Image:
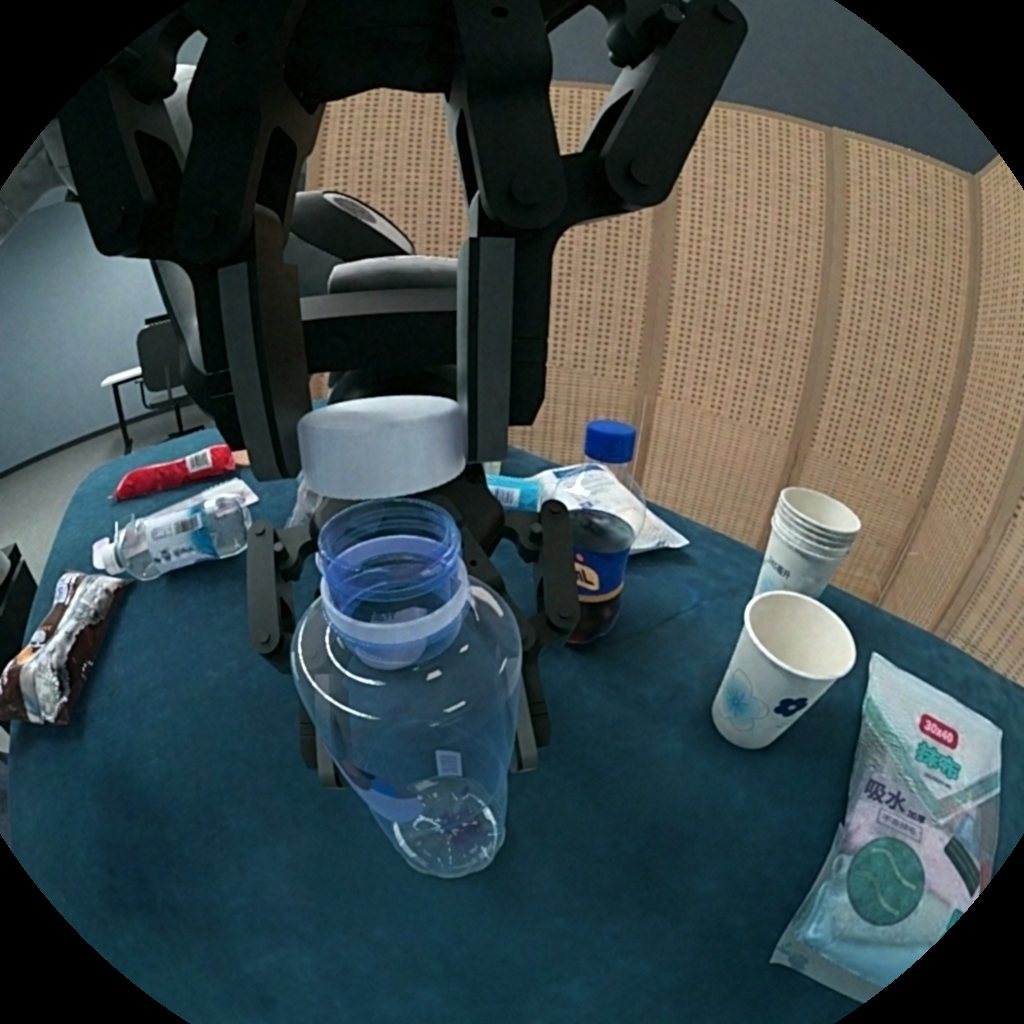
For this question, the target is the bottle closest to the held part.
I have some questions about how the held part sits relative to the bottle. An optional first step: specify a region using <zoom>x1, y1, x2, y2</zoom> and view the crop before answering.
<zoom>220, 330, 530, 640</zoom>
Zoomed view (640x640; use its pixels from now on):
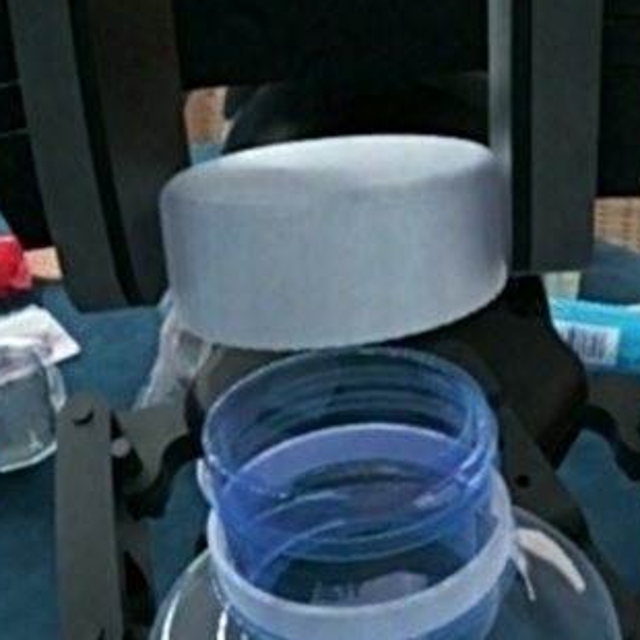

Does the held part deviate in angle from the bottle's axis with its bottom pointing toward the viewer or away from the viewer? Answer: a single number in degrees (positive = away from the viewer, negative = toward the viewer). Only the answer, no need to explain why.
-5.1

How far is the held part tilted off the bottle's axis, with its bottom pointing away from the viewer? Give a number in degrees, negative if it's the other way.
-5.1

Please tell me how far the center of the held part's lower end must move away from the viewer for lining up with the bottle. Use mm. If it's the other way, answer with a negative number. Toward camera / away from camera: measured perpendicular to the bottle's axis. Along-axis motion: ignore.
-5
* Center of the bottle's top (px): [343, 411]
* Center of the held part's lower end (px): [339, 286]
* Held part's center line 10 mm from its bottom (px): [330, 181]
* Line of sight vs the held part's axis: 72.4 degrees
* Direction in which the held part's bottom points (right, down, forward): [-0.01, 0.91, 0.41]
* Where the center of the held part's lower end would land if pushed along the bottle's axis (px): [349, 385]
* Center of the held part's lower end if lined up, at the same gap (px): [331, 308]
